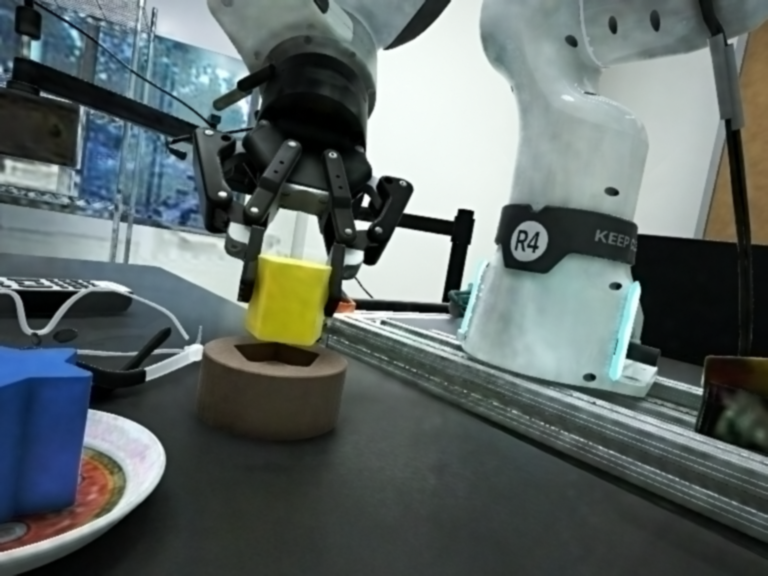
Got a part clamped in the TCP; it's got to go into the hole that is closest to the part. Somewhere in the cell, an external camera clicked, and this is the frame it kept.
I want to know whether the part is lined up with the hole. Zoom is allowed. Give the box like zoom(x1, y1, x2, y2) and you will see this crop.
zoom(170, 200, 360, 390)
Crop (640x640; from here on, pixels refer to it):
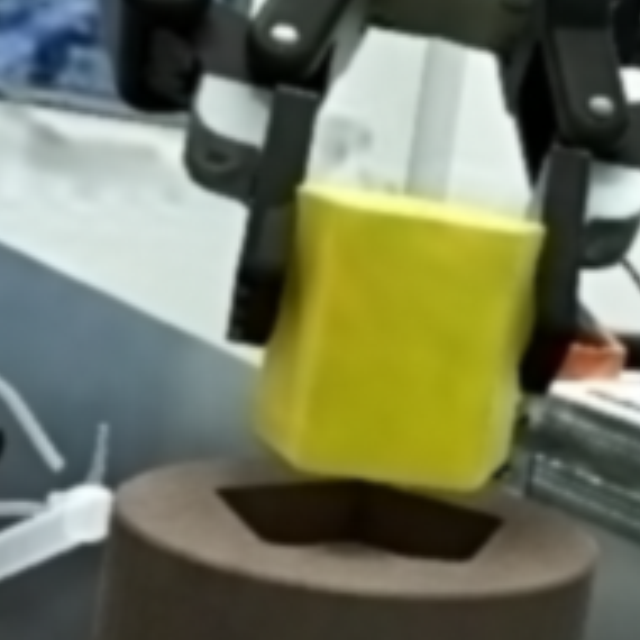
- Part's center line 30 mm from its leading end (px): (414, 268)
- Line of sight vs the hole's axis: 75 deg
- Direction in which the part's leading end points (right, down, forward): [-0.18, 0.98, 0.09]
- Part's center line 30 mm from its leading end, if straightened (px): (411, 267)
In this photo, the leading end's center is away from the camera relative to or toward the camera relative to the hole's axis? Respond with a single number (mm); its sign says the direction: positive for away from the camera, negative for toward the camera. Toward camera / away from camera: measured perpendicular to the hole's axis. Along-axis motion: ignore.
3.6
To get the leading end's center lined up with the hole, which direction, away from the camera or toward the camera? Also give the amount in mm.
Toward, 3.6 mm
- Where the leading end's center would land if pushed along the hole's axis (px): (374, 511)
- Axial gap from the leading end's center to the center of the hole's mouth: 9.1 mm
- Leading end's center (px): (382, 455)
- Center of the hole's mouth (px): (364, 516)
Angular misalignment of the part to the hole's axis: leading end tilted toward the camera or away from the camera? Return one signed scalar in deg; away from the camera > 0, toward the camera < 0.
0
